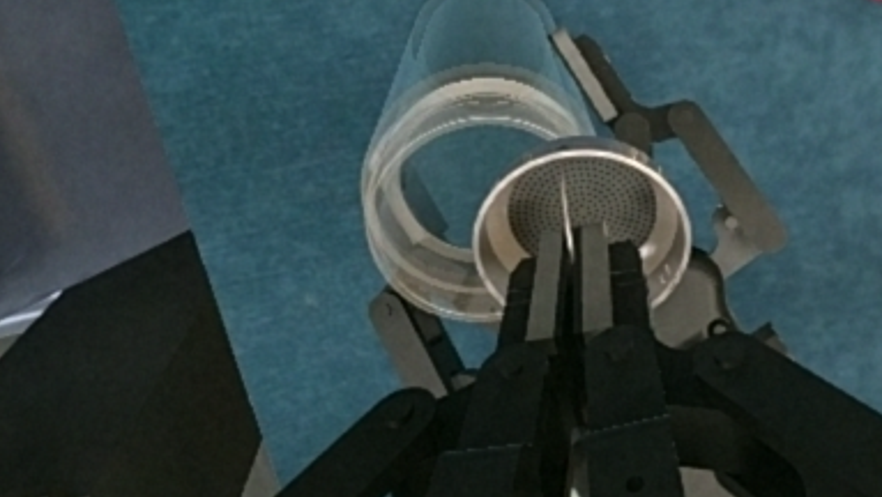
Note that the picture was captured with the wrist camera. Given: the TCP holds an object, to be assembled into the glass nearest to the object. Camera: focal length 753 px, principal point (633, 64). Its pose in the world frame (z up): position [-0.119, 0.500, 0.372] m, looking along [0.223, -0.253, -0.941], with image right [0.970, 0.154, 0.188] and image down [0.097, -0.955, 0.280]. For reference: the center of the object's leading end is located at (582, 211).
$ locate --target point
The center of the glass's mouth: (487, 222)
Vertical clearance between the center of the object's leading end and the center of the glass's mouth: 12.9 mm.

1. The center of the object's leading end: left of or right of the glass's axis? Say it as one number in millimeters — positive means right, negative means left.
24.5
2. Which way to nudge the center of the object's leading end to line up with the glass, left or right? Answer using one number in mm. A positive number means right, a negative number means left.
-24.5
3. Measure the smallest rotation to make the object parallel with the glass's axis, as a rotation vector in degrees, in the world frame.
[-7, 6, 0]
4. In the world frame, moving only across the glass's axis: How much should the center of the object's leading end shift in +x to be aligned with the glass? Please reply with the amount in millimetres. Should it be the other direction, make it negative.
-22.4
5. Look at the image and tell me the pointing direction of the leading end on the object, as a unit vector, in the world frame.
[0.10, 0.12, -0.99]
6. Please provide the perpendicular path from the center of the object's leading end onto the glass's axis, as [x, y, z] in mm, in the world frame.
[-22.4, -11.4, 0.0]
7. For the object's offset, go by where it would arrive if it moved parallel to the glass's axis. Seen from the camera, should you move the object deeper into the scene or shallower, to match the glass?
Deeper
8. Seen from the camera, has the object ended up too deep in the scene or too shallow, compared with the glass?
Too shallow
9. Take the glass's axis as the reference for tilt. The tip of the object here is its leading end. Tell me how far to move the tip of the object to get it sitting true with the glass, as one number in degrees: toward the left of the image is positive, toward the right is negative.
7°
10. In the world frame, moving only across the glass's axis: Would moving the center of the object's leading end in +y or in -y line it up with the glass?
-y
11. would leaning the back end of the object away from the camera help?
no
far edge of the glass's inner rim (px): (501, 312)
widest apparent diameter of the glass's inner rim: 214 px
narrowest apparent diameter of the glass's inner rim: 185 px
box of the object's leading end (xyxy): [498, 137, 666, 279]
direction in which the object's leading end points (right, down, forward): [-0.07, -0.38, 0.92]
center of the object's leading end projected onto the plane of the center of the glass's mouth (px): (576, 188)
